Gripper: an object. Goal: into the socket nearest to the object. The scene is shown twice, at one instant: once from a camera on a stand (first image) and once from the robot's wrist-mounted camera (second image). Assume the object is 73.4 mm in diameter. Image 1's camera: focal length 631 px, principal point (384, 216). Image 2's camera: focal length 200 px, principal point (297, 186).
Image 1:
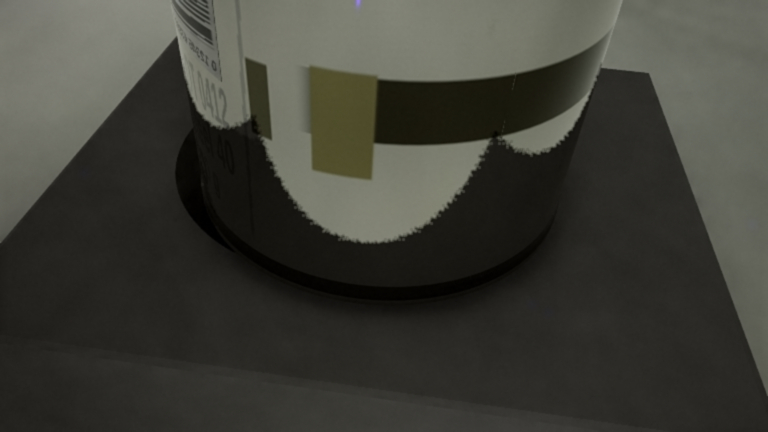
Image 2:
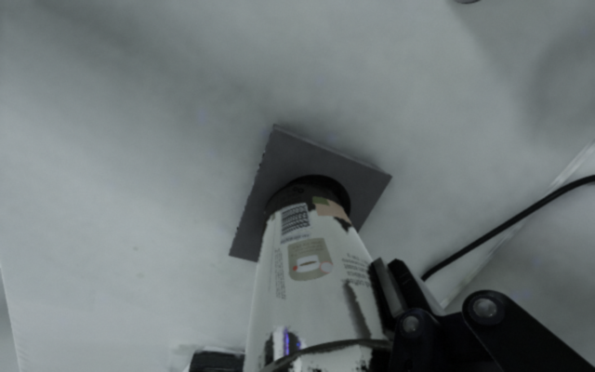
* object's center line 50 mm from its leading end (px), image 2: (310, 256)
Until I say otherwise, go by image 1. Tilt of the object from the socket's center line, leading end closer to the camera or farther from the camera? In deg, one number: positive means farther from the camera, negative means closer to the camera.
0.6
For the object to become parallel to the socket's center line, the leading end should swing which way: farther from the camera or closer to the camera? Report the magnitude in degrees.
closer, 0.6 deg
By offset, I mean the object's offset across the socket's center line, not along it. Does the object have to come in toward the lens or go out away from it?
out
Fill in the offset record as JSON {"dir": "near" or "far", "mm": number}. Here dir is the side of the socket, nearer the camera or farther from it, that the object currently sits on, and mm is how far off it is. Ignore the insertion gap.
{"dir": "near", "mm": 6.9}
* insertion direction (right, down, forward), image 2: [-0.09, -0.40, 0.91]
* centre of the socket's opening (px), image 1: (350, 155)
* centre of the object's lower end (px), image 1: (381, 169)
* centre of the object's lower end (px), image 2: (303, 217)
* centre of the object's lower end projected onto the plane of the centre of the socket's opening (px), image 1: (381, 175)
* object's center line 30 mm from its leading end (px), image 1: (390, 38)
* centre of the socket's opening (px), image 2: (312, 211)
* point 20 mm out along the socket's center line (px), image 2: (315, 223)
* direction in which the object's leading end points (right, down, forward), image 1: [-0.06, 0.74, 0.67]
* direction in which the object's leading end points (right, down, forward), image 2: [-0.08, -0.40, 0.91]
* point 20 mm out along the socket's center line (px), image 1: (351, 74)
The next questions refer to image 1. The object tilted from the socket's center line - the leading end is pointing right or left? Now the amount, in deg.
left, 0.5 deg
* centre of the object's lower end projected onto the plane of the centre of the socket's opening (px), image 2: (303, 216)
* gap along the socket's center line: 1.5 mm
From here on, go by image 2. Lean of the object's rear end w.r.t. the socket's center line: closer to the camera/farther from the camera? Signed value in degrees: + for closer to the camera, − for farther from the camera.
-0.2
